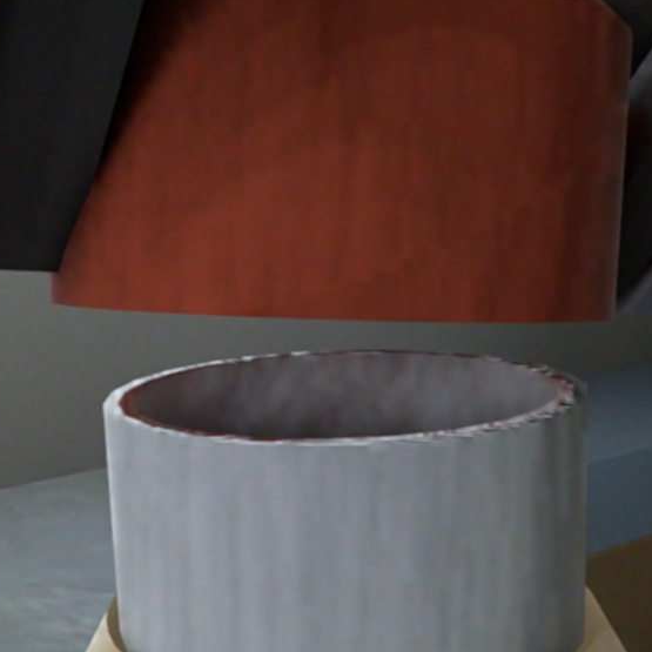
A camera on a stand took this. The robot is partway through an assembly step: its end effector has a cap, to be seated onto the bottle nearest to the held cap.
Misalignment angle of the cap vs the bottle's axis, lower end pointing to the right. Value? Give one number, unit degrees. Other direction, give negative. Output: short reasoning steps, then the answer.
Lower end at (325, 308)
20 mm back along its center line: (335, 27)
If it were straight, that would be at (316, 23)
The difference has a component of 18.7 px to the right
At about 14.24 px/mm, that's 18.7 / 14.24 = 1.3 mm
Its tail end leans asin(1.3 / 20) = 4° that way, so its lower end points to the left
So: -4

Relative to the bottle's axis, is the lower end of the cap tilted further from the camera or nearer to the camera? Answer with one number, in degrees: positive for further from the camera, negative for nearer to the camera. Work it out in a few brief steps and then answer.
If it were straight, the cap would be seen about 83° from end-on
It's seen about 88° from end-on
Its tail end leans 88 - 83 = 5° further from the camera, so its lower end points nearer to the camera
So: -5

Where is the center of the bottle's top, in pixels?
(341, 387)

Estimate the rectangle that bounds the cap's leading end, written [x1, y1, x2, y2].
[50, 297, 614, 323]

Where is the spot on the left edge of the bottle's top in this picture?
(107, 394)

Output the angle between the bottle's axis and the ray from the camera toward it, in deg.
79 deg

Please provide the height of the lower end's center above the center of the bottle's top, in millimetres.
6.4 mm

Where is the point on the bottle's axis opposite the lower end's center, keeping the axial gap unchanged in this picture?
(338, 304)

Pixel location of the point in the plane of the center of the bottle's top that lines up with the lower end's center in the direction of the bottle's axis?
(328, 393)
